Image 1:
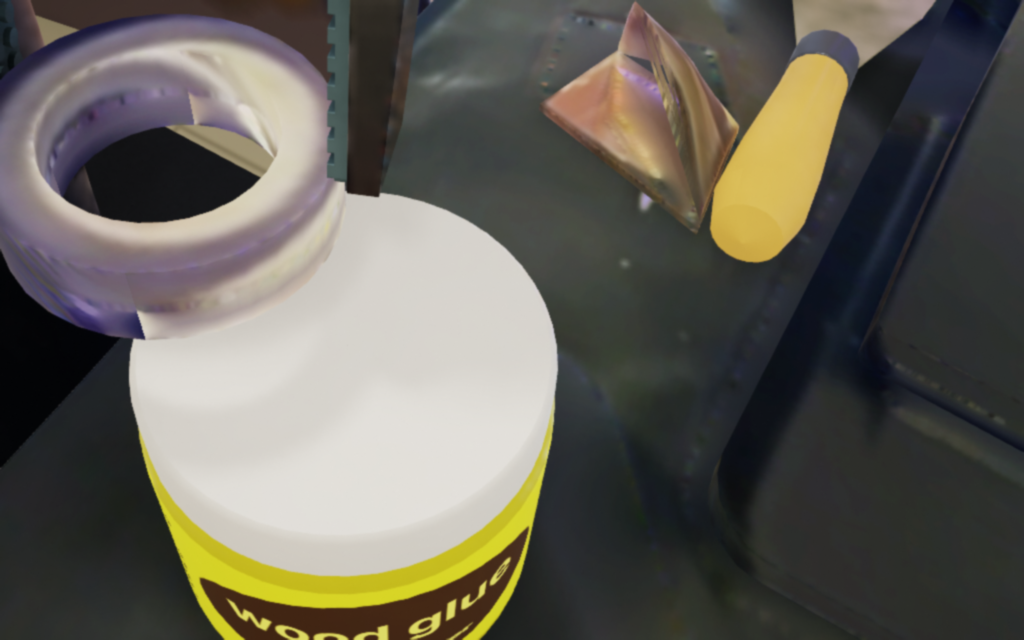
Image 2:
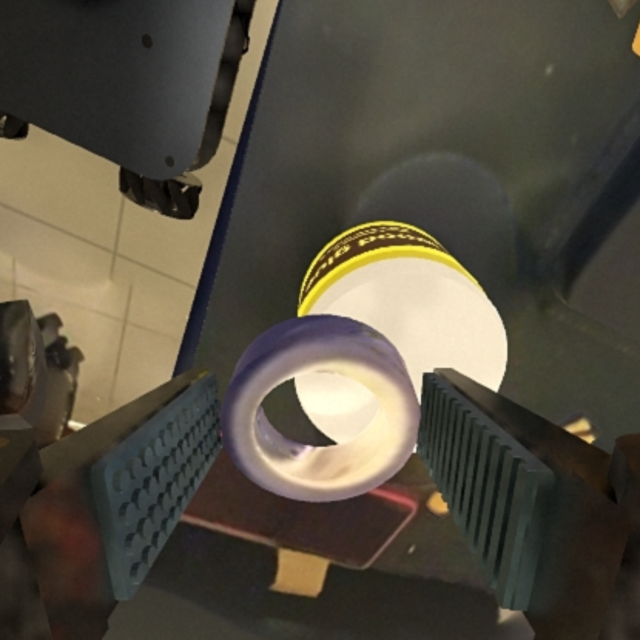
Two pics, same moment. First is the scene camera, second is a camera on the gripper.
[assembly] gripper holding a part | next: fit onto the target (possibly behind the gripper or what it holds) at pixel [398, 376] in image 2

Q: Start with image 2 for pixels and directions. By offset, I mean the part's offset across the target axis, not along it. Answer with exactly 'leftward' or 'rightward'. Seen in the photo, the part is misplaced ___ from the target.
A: leftward

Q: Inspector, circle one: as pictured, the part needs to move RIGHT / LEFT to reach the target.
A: Right

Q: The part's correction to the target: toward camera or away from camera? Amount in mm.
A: Away from camera, 11.5 mm.
